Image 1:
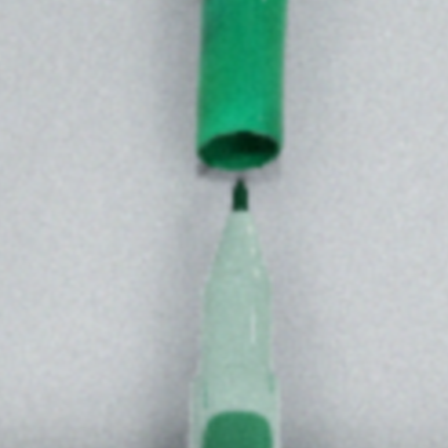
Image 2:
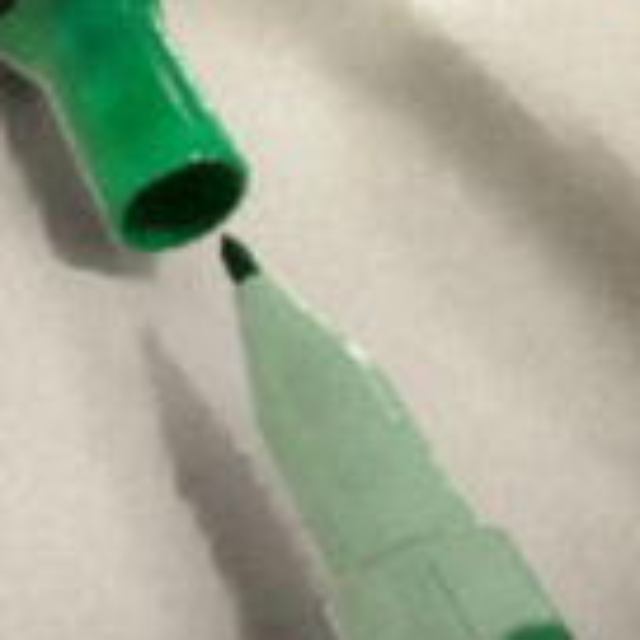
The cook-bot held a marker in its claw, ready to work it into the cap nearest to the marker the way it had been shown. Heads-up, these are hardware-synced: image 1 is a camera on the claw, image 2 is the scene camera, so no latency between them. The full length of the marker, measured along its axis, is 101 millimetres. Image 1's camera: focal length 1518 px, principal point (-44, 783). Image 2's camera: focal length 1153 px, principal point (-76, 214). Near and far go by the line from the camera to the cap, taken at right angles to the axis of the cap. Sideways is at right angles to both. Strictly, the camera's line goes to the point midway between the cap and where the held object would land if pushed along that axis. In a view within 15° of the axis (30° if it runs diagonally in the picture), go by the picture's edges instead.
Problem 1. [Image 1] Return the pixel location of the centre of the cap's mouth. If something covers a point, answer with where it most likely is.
(239, 151)
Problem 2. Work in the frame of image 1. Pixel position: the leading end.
(240, 174)
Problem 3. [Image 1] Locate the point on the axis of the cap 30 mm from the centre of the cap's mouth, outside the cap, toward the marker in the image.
(236, 399)
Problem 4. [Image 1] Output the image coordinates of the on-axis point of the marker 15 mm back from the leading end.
(237, 298)
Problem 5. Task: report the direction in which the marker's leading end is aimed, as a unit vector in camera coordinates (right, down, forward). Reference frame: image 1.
[0.04, -1.00, 0.08]
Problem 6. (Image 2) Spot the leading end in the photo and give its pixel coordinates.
(220, 229)
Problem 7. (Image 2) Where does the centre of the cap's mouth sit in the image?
(181, 206)
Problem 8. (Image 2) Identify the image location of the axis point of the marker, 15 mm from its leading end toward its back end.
(326, 417)
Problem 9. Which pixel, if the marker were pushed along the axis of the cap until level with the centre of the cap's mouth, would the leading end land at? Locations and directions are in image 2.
(197, 188)
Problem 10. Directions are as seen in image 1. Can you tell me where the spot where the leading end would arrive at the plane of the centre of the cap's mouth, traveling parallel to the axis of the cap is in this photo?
(240, 143)
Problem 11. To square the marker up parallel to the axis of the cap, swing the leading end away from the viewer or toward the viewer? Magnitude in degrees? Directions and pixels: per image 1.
1° toward
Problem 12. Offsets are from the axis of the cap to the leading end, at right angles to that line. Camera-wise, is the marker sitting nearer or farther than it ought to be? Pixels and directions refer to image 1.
nearer
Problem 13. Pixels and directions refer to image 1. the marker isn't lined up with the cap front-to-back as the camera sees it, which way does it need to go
back, away from the camera
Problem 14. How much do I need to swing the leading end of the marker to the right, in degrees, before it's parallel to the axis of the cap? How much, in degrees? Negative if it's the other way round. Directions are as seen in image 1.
-1
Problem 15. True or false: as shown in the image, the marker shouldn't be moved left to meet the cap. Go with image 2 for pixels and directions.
False
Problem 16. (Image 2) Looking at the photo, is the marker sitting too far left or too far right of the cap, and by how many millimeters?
Too far right, 1.5 mm
